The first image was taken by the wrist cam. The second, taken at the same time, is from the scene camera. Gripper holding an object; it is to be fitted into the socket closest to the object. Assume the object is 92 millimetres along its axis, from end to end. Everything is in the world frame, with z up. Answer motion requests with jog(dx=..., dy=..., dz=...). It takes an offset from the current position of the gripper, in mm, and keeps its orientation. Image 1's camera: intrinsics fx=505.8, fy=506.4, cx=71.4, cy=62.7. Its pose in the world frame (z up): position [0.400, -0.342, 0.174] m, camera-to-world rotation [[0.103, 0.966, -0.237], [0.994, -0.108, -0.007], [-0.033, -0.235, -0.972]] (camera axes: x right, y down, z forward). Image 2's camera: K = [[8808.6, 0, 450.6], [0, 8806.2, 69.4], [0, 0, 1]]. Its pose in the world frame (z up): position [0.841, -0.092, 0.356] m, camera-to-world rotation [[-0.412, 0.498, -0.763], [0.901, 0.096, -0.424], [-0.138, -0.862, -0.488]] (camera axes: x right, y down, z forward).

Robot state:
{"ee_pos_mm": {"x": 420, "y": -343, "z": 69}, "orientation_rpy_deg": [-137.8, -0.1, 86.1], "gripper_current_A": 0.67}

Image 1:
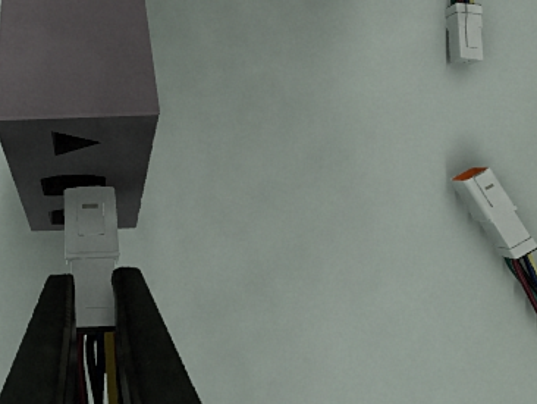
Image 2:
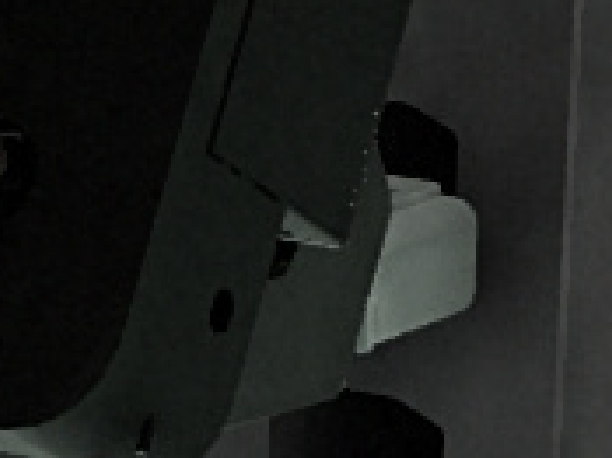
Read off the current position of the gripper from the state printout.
{"x": 420, "y": -343, "z": 69}
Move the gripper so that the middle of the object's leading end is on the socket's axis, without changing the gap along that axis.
jog(dx=-1, dy=-3, dz=3)
